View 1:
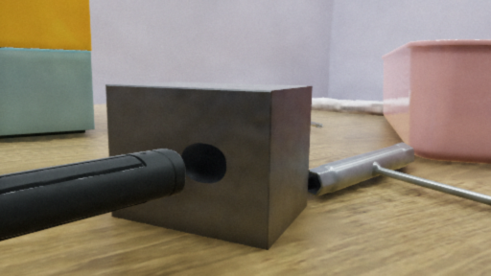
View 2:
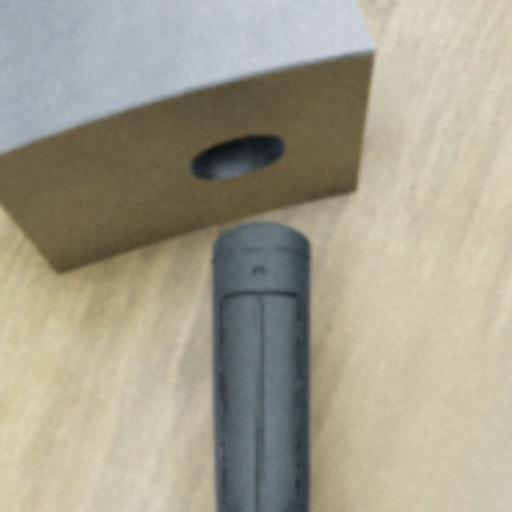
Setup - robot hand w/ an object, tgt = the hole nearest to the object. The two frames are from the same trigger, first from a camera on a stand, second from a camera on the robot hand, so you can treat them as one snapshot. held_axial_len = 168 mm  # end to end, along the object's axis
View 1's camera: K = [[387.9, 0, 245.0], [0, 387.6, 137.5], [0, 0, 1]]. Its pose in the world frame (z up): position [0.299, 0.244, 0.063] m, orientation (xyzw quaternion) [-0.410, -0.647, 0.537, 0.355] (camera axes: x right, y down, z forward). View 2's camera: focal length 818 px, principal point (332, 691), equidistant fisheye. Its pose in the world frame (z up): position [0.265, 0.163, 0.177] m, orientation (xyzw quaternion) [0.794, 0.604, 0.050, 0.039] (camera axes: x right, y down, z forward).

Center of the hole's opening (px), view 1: (203, 163)
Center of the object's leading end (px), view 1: (171, 170)
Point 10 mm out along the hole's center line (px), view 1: (188, 169)
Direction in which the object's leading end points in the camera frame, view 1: [0.63, -0.10, 0.77]
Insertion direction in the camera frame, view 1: [0.41, -0.15, 0.90]
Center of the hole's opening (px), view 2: (238, 157)
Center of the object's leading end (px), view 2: (261, 236)
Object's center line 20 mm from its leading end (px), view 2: (260, 331)
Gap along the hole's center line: 2.0 cm
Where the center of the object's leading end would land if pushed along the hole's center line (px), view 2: (237, 153)
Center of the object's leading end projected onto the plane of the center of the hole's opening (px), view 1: (203, 158)
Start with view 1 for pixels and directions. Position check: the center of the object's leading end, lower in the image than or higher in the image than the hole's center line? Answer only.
Higher
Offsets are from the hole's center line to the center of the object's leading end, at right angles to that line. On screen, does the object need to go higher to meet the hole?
No
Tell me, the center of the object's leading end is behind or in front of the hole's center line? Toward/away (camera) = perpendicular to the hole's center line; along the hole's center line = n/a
In front
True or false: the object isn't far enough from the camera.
True
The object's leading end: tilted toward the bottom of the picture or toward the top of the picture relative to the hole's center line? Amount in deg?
Down, 7 deg
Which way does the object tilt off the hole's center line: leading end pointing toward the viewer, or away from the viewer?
Toward
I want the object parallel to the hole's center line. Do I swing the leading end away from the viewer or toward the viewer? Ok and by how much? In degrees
Away, 13 deg
